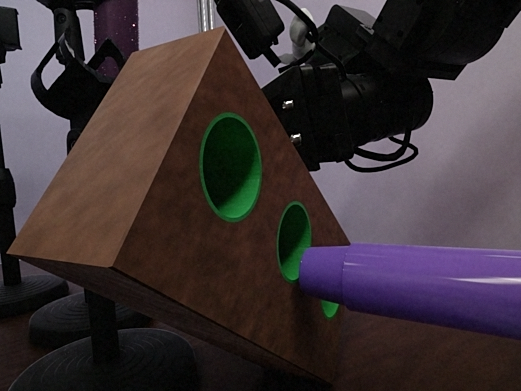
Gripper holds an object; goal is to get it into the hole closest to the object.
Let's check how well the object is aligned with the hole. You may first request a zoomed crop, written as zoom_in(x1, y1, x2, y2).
zoom_in(221, 91, 521, 391)
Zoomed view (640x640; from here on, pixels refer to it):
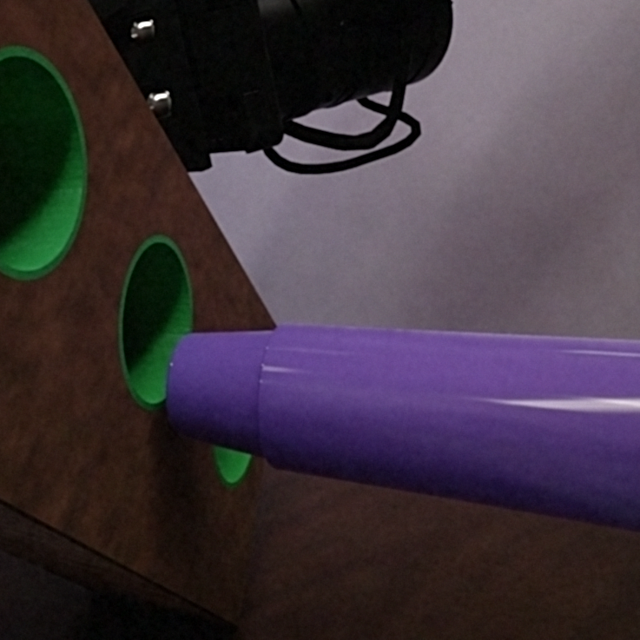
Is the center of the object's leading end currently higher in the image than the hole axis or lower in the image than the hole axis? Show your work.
Leading end at (185, 384), hole at (159, 321)
Gap along the axis ≈ 5.1 mm
Pushed straight in, it lands at (165, 382)
Its miss has a component of 60.1 px down in the image
Scale that way ≈ 4.28 px/mm
Offset = 60.1 / 4.28 = 14.0 mm
So: Lower
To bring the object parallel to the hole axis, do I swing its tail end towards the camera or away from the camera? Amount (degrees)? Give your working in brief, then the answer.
Leading end at (185, 384)
50 mm back along its center line: (413, 409)
If it were straight, that would be at (414, 408)
The difference has a component of 0.8 px towards the camera
At about 0.71 px/mm, that's 0.8 / 0.71 = 1.1 mm
Its tail end leans asin(1.1 / 50) = 1° that way, so its leading end points away from the camera
So: Away, 1°
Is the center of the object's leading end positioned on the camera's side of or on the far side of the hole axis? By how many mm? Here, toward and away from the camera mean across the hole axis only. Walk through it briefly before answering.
Leading end at (185, 384), hole at (159, 321)
Gap along the axis ≈ 5.1 mm
Pushed straight in, it lands at (165, 382)
Its miss has a component of 10.2 px away from the camera
Scale that way ≈ 1.75 px/mm
Offset = 10.2 / 1.75 = 5.8 mm
So: Far side, 5.8 mm
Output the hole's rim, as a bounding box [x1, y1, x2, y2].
[122, 242, 190, 402]
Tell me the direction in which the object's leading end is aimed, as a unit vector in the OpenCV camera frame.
[-0.85, 0.01, 0.52]
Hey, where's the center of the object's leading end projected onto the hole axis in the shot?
(179, 323)
